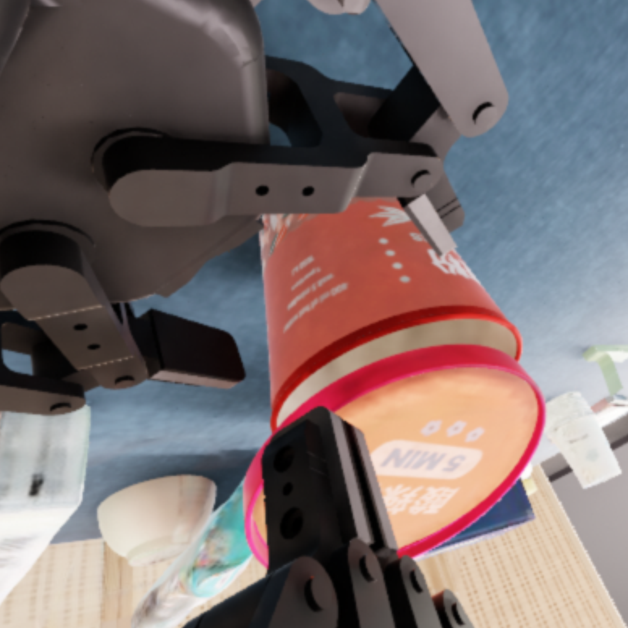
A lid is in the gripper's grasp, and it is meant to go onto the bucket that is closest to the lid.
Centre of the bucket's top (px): (403, 399)
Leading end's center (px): (399, 459)
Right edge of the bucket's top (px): (523, 353)
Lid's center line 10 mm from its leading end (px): (408, 480)
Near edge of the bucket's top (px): (382, 331)
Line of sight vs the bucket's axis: 66 degrees
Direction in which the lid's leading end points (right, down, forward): [-0.34, -0.61, 0.72]
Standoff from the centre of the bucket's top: 24 mm
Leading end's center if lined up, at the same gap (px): (423, 449)
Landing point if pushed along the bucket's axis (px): (381, 408)
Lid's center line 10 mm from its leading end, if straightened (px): (407, 483)
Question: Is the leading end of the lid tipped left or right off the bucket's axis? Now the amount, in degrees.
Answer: 4 degrees left
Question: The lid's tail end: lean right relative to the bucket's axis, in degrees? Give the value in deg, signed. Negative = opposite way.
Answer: 4
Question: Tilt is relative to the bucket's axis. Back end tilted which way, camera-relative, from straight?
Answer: Toward the camera.
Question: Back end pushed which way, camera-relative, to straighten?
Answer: Away from the camera.
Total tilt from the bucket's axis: 14 degrees
